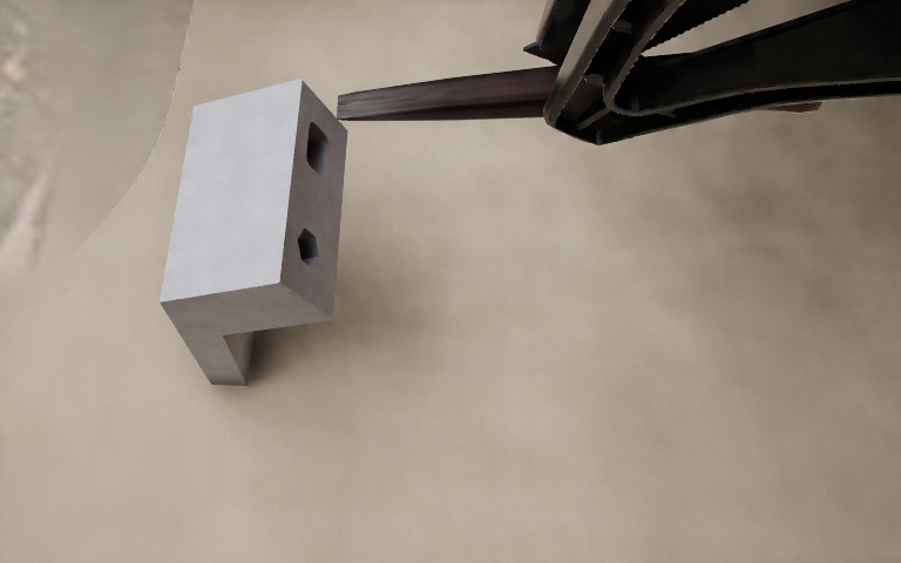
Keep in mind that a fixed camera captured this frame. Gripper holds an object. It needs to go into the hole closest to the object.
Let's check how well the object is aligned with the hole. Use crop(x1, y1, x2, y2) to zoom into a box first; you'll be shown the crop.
crop(260, 0, 490, 230)
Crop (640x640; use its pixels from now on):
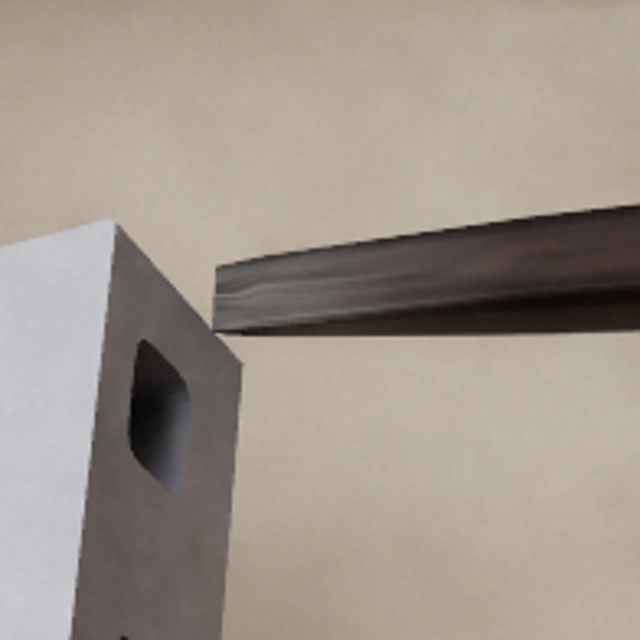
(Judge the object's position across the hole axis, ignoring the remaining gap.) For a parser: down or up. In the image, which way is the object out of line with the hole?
up
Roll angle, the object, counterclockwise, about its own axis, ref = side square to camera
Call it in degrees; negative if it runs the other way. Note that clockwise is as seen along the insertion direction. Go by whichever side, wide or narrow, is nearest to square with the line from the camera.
-31.4
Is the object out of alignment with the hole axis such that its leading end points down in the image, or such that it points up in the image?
up
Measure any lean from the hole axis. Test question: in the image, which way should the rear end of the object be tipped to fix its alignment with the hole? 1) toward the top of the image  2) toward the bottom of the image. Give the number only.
1
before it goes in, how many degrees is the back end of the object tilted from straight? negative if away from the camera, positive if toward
-10.7°
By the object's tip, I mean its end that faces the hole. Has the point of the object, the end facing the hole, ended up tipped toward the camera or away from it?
Toward the camera
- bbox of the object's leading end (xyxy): [210, 261, 218, 339]
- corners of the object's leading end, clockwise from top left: [214, 261], [218, 270], [215, 339], [210, 330]
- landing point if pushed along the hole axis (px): [135, 319]
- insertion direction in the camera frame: [-0.93, 0.14, 0.35]
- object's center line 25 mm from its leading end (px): [569, 273]
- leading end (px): [214, 300]
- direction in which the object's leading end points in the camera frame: [-0.99, 0.04, 0.14]
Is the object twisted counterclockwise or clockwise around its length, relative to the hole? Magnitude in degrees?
counterclockwise, 5.7 degrees
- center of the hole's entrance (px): [160, 417]
